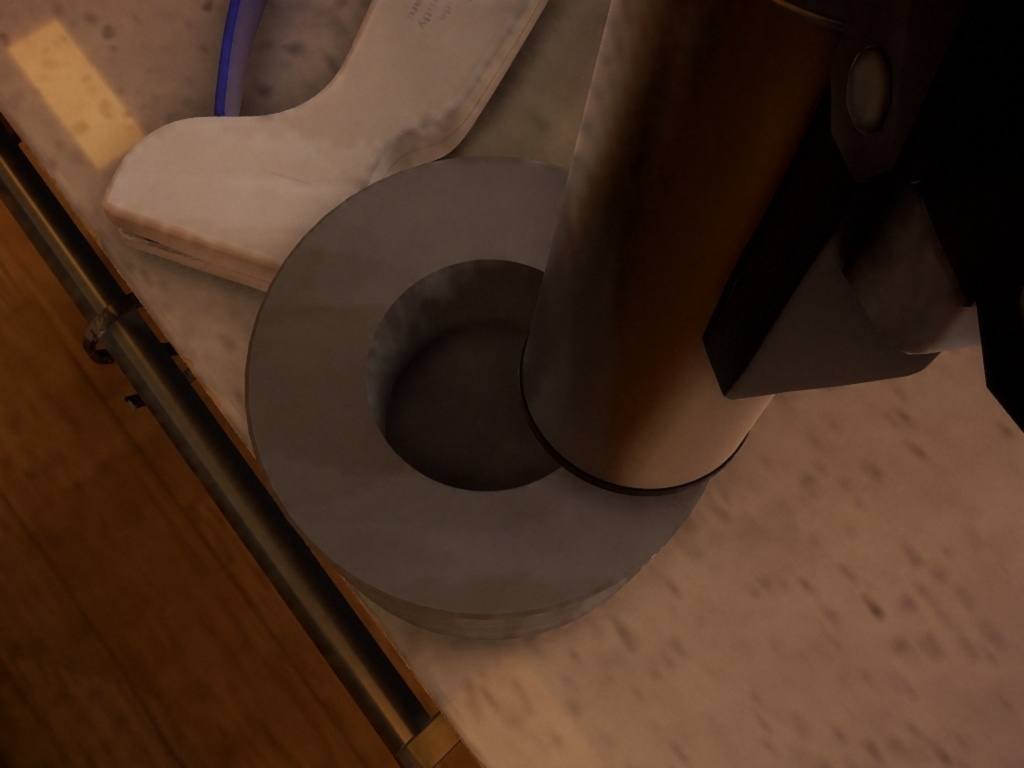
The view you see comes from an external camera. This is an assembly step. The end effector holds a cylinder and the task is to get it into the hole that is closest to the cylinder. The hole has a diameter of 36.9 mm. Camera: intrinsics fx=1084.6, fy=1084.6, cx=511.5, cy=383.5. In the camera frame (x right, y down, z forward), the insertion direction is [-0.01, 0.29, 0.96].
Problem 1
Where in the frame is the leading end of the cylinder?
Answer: (636, 385)

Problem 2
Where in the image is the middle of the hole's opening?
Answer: (487, 371)

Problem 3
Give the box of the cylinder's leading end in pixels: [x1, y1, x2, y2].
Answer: [517, 285, 751, 497]

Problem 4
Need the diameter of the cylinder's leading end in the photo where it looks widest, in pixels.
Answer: 238 px

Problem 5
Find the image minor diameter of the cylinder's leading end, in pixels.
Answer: 206 px

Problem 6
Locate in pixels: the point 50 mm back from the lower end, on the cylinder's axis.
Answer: (743, 148)

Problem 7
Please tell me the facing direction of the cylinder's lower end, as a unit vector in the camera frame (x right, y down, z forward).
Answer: [-0.11, 0.46, 0.88]

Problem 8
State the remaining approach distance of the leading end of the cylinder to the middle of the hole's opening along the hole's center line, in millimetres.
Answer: 13.2 mm

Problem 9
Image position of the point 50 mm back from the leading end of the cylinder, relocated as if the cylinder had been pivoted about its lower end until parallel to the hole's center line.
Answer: (701, 232)

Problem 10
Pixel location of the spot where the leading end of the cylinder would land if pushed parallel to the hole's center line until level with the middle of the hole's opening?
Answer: (625, 411)

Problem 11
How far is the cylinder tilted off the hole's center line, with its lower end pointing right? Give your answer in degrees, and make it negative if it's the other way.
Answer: -3.4

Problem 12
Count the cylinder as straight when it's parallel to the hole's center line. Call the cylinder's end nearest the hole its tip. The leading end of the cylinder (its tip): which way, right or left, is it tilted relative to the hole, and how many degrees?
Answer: Left, 3.4°

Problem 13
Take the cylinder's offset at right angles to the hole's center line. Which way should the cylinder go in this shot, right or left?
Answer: It should go left.

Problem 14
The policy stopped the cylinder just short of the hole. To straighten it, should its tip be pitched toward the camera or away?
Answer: Its tip should be pitched away from the camera.

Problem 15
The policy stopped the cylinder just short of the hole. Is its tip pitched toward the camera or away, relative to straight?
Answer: Its tip is pitched toward the camera.

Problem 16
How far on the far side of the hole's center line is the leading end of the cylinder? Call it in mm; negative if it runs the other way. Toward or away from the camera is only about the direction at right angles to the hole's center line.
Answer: -2.3

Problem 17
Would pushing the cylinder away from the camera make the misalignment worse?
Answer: No
